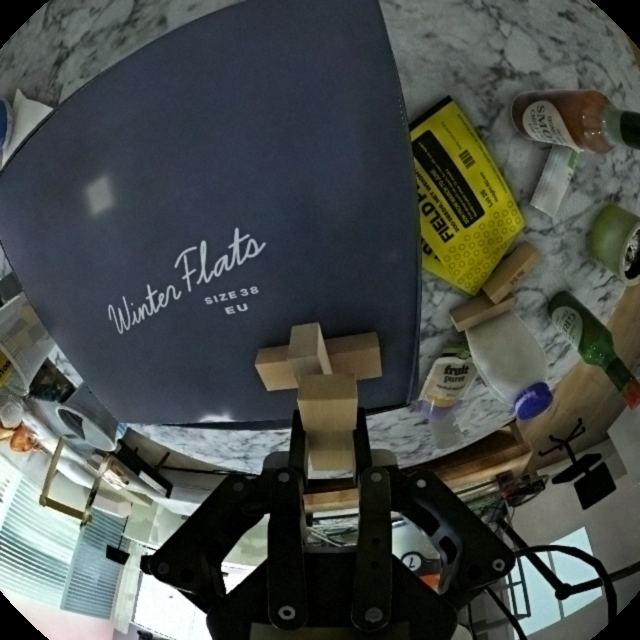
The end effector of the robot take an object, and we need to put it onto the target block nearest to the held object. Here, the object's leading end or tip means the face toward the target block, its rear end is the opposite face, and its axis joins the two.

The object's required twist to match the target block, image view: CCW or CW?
CCW
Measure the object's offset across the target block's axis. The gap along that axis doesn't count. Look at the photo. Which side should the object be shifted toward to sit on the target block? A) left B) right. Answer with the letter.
A
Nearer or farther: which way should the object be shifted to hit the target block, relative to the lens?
Nearer
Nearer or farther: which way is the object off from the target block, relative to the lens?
Farther
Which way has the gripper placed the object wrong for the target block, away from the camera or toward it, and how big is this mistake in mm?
Away from the camera, 4.4 mm.
